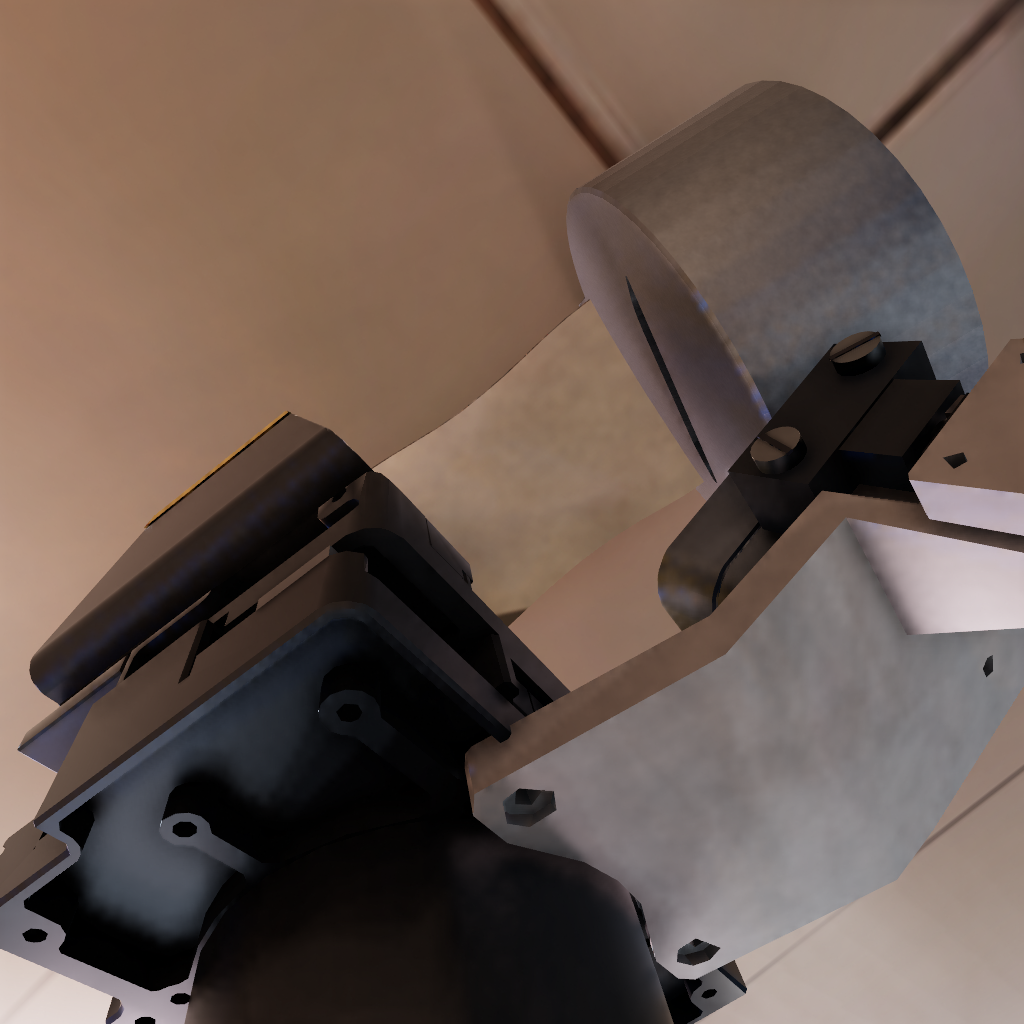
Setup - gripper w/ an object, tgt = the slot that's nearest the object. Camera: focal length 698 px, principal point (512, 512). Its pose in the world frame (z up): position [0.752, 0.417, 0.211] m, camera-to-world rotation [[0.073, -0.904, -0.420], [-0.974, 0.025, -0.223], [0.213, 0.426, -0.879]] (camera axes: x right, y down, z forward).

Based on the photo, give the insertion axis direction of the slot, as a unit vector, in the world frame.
[0.55, -0.84, 0.00]
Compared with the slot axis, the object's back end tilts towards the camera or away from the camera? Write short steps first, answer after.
If it were straight, the object would be seen about 78° from end-on
It's seen about 80° from end-on
Its back end leans 80 - 78 = 2° away from the camera, so its leading end points towards the camera
Answer: away
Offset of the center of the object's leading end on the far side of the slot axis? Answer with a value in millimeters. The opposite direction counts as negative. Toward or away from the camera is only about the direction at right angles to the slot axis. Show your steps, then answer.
Leading end at (650, 393), slot at (670, 385)
Gap along the axis ≈ 4.7 mm
Pushed straight in, it lands at (667, 383)
Its miss has a component of 2.2 px away from the camera
Scale that way ≈ 1.02 px/mm
Offset = 2.2 / 1.02 = 2.2 mm
Answer: +2.2
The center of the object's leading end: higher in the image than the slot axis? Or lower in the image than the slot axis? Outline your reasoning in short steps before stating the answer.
Leading end at (650, 393), slot at (670, 385)
Gap along the axis ≈ 4.7 mm
Pushed straight in, it lands at (667, 383)
Its miss has a component of 3.7 px up in the image
Scale that way ≈ 4.22 px/mm
Offset = 3.7 / 4.22 = 0.9 mm
Answer: higher
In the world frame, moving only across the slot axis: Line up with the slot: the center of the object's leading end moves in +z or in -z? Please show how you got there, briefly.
Move down in the image ≈ 0.9 mm, along [-0.75, -0.49, 0.44]
Move away from the camera ≈ -2.1 mm, along [-0.37, -0.24, -0.90]
z: 0.9 × 0.44 + -2.1 × -0.9 = 2.3 mm
Answer: +z
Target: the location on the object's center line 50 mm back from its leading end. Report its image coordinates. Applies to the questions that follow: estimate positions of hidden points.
(482, 516)
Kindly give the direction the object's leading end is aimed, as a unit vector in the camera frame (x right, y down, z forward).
[0.81, -0.59, -0.08]
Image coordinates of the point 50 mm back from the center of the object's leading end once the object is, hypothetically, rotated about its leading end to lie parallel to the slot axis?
(471, 502)
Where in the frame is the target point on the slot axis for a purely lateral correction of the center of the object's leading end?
(653, 396)
